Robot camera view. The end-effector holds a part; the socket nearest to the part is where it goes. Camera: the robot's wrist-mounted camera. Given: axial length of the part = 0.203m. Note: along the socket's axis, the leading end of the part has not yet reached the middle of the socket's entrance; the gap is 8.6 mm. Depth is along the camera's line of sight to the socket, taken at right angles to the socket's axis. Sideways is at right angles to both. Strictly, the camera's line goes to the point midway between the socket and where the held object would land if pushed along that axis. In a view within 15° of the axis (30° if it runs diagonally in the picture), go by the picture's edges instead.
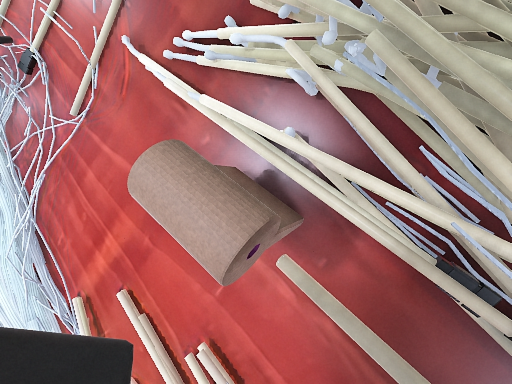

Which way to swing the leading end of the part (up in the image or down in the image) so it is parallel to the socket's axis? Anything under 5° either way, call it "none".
none

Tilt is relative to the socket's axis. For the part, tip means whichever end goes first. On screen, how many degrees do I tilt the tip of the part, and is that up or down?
3°, down

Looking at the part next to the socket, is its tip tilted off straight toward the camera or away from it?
Its tip is tilted off away from the camera.

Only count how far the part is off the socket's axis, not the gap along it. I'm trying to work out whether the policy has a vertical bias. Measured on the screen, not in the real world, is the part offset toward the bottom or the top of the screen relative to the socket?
Top

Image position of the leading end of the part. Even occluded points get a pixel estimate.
[281, 260]

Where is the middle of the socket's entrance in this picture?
[253, 251]

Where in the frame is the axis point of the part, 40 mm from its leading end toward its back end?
[396, 367]

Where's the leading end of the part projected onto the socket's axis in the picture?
[273, 268]

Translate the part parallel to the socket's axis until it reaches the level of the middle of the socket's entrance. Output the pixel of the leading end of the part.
[261, 243]
